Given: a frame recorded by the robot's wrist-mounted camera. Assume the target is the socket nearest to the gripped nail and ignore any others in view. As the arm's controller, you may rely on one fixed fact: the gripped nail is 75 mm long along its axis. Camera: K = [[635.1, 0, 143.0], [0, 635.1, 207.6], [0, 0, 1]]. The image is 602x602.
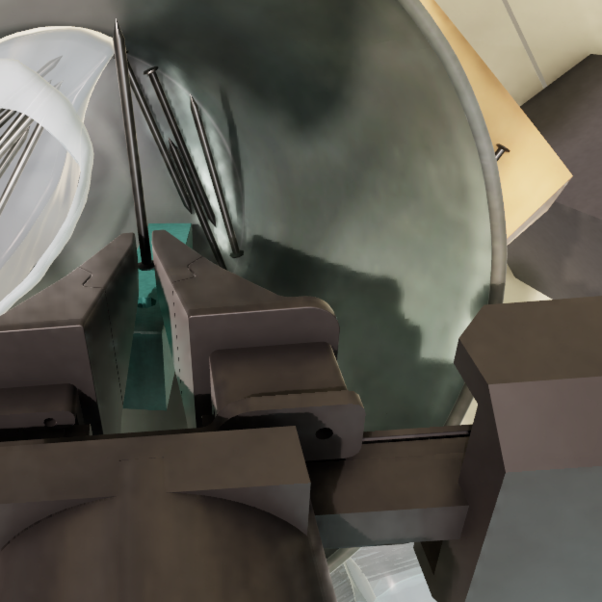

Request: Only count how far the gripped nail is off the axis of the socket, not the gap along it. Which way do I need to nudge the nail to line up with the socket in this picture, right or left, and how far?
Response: Left, 1.6 mm
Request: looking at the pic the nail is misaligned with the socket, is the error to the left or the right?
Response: to the right
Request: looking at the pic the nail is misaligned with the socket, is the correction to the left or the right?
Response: to the left
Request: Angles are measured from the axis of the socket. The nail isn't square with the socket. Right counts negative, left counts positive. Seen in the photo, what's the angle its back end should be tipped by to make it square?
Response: -3°
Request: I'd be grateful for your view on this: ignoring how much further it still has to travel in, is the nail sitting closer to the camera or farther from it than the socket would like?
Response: closer
